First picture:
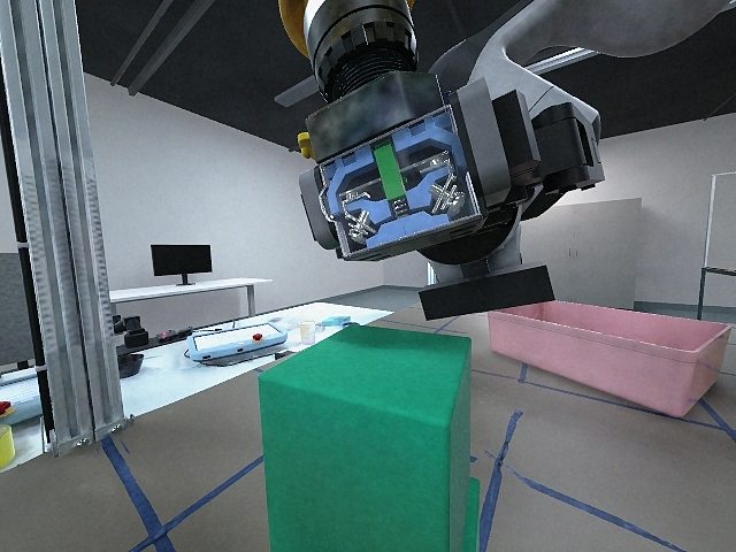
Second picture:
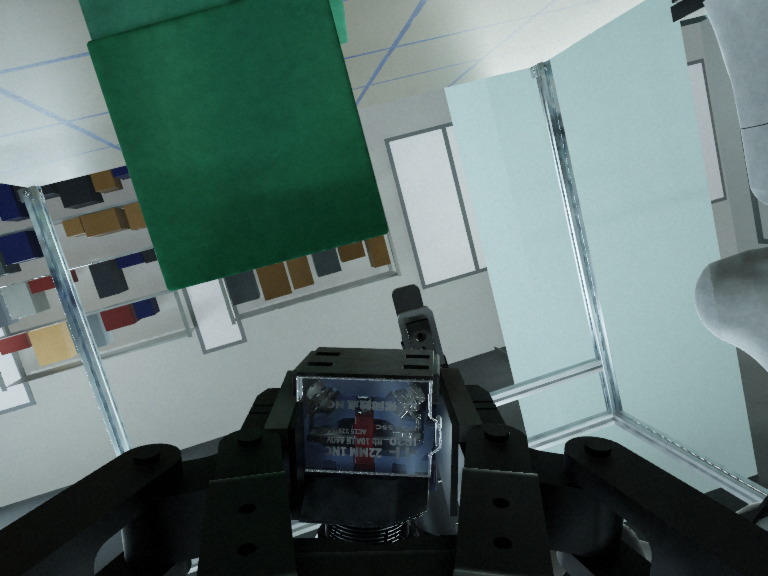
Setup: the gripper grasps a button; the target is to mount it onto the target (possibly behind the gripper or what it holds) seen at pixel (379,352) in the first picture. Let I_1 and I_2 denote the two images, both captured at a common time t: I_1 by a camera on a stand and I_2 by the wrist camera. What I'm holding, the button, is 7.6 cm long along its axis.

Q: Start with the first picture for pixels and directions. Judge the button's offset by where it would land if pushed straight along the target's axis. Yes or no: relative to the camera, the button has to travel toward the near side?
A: No
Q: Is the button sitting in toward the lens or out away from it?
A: in
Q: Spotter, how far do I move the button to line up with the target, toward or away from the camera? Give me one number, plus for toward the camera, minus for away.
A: -3 mm
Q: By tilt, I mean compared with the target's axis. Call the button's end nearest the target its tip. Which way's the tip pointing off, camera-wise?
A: Toward the camera.
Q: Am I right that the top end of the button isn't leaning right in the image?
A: Yes
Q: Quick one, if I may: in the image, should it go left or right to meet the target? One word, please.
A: left
